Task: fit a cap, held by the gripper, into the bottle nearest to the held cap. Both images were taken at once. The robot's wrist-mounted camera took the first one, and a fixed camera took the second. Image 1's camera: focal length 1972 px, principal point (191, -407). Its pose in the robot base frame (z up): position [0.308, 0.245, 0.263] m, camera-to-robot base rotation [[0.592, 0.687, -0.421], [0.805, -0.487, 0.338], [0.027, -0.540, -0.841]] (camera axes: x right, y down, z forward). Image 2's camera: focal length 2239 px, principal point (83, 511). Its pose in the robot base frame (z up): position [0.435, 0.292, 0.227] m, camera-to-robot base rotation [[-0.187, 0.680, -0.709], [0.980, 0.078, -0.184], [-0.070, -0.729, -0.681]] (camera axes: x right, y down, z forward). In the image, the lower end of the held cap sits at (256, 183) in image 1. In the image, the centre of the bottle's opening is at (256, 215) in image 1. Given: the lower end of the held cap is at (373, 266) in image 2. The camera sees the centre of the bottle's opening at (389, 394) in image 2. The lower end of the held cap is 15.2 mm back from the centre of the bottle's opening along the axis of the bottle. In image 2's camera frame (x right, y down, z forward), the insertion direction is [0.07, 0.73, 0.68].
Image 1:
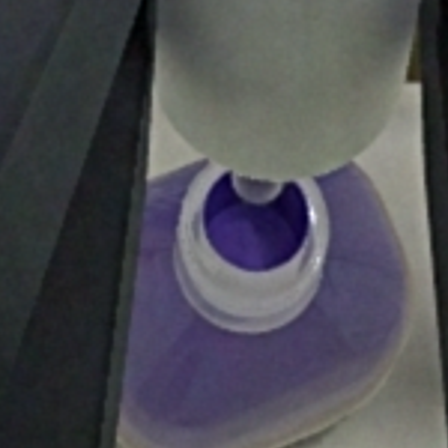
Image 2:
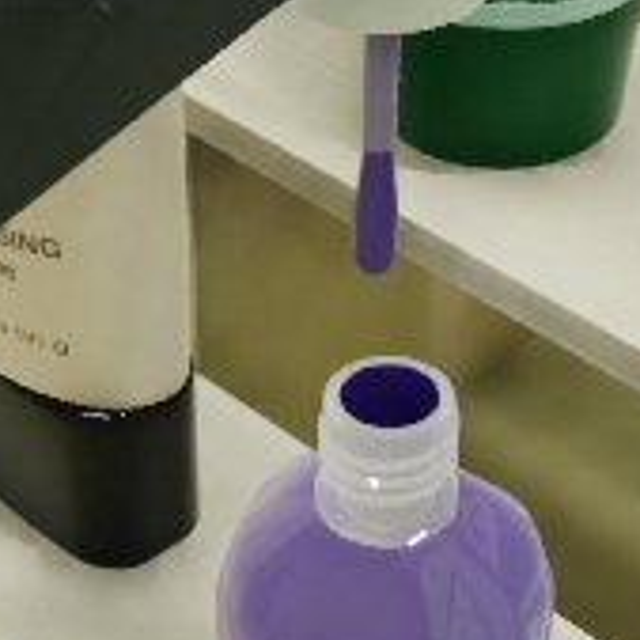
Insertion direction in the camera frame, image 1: [-0.03, 0.54, 0.84]
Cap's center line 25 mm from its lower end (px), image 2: (383, 10)
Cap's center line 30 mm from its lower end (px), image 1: (278, 42)
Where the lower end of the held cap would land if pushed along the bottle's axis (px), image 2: (370, 398)
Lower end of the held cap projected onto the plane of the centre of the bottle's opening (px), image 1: (246, 234)

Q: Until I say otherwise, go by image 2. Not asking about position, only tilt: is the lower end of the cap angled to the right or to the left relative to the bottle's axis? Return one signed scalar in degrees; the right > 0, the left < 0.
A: -1

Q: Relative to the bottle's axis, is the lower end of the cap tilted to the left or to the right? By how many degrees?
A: Left, 1 degree

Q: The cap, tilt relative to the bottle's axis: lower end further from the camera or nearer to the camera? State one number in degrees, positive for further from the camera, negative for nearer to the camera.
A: -1

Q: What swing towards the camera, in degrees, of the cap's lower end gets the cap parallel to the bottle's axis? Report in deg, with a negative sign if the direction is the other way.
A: -1
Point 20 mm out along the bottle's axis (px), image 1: (270, 144)

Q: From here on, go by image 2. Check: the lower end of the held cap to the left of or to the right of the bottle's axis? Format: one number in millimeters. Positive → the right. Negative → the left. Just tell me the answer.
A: -1.7

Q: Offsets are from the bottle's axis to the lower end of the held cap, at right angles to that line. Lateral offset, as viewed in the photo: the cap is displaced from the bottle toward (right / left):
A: Left
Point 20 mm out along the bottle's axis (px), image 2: (394, 216)
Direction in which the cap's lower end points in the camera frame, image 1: [-0.02, 0.56, 0.83]

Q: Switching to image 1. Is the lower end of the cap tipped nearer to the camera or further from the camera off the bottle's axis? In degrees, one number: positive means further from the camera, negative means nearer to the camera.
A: -1
